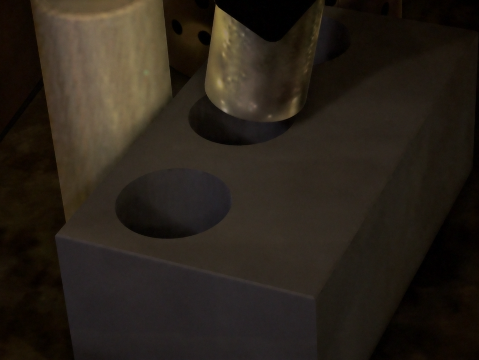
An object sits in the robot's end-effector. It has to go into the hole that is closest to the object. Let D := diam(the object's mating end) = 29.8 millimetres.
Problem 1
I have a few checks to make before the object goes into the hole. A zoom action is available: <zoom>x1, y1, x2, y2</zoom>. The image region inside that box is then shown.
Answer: <zoom>140, 0, 400, 260</zoom>
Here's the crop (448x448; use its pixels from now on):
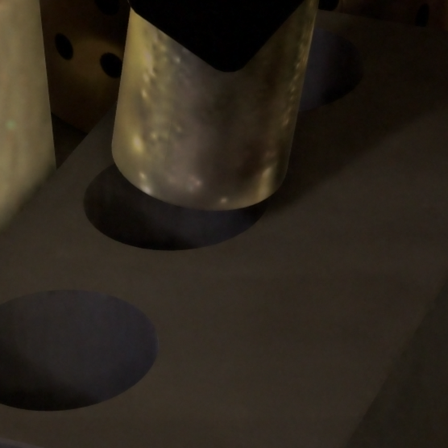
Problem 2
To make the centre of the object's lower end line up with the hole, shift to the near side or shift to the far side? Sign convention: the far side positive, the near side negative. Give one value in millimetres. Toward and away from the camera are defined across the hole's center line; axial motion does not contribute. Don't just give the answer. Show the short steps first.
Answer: Lower end at (198, 160), hole at (176, 197)
Gap along the axis ≈ 7.0 mm
Pushed straight in, it lands at (200, 194)
Its miss has a component of 1.0 px to the far side
Scale that way ≈ 3.23 px/mm
Offset = 1.0 / 3.23 = 0.3 mm
Answer: -0.3
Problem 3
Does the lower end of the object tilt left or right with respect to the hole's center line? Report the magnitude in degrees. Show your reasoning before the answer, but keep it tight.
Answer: Lower end at (198, 160)
10 mm back along its center line: (206, 110)
If it were straight, that would be at (195, 109)
The difference has a component of 10.8 px right
At about 6.04 px/mm, that's 10.8 / 6.04 = 1.8 mm
Its tail end leans asin(1.8 / 10) = 10° that way, so its lower end points left
Answer: 10 deg left
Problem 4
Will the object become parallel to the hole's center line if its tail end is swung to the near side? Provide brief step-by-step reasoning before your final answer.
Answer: If it were straight, the object would be seen about 58° from end-on
It's seen about 56° from end-on
Its tail end leans 58 - 56 = 2° to the near side, so its lower end points to the far side
Answer: no
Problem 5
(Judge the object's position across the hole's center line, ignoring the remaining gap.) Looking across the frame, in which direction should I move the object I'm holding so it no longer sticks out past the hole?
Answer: To the left.
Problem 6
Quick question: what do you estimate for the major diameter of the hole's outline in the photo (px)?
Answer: 187
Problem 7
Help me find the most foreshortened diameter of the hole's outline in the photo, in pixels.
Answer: 103
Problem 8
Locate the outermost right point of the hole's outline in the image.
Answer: (270, 191)
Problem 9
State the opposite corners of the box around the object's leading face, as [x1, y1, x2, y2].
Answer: [111, 110, 285, 212]
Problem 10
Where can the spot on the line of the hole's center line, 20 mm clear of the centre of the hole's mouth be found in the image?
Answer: (170, 95)
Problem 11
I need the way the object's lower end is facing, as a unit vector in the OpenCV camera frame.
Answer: [-0.13, 0.78, 0.61]
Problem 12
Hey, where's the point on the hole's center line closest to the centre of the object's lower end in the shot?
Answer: (174, 162)
